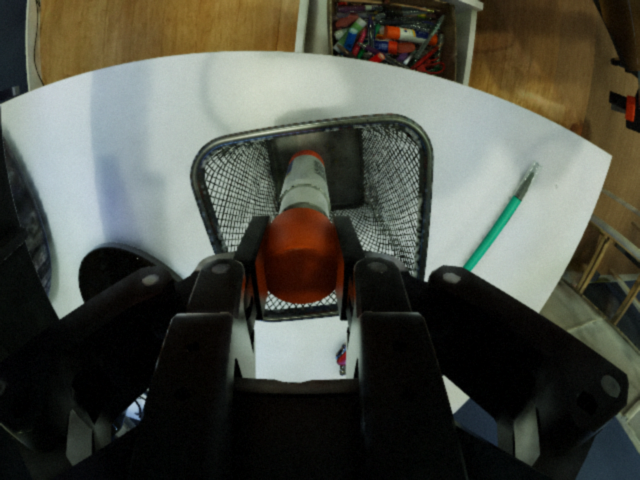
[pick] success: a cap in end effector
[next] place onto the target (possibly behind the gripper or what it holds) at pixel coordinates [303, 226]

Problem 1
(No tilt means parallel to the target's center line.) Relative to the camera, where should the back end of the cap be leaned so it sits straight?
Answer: Toward the camera
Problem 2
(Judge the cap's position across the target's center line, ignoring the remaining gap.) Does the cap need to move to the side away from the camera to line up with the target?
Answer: Yes
